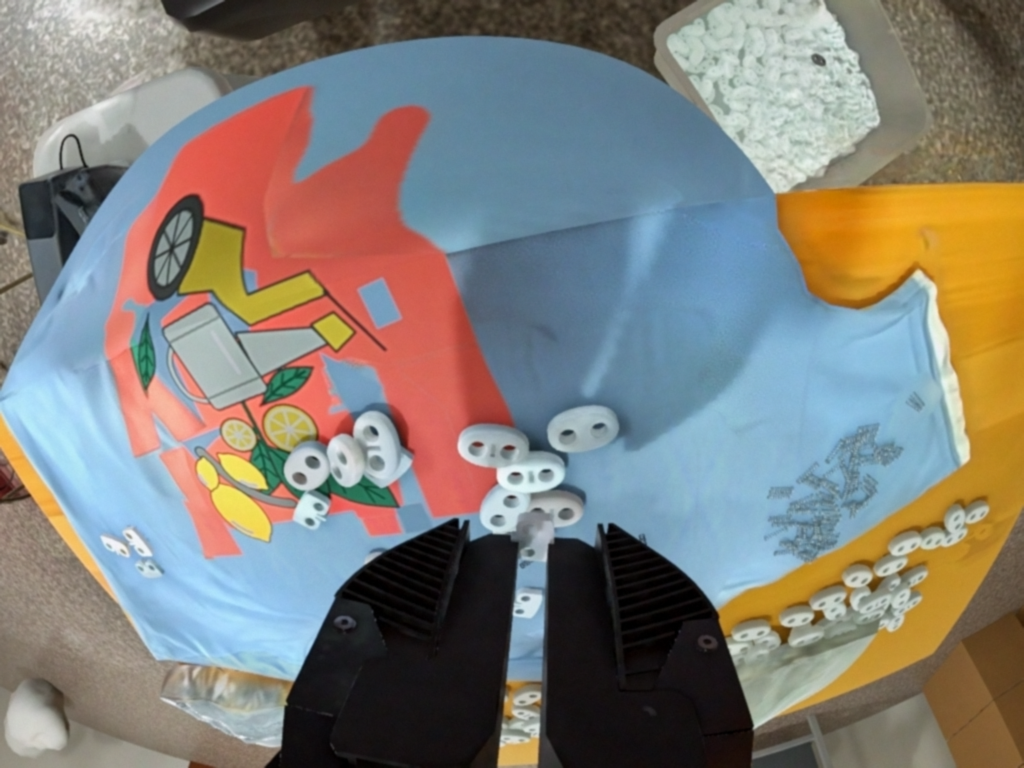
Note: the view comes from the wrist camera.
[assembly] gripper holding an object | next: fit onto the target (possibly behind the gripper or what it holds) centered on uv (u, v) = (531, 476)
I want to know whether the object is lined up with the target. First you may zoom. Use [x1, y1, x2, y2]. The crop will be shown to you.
[470, 440, 610, 580]
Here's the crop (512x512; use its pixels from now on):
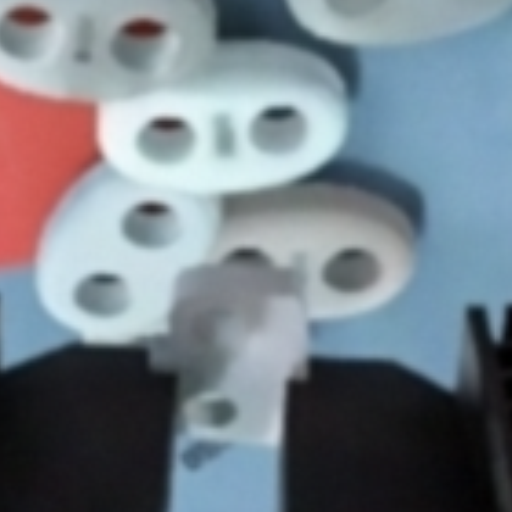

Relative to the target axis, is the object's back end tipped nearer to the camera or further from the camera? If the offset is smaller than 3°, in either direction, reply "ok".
ok

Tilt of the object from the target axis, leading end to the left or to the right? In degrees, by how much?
4° right
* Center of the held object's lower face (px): x=229, y=341
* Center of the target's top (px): x=223, y=135
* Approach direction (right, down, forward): [0.00, -0.49, 0.87]
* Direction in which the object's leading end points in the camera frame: [0.07, -0.52, 0.85]
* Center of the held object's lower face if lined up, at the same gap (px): x=234, y=339
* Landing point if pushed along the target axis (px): x=219, y=137
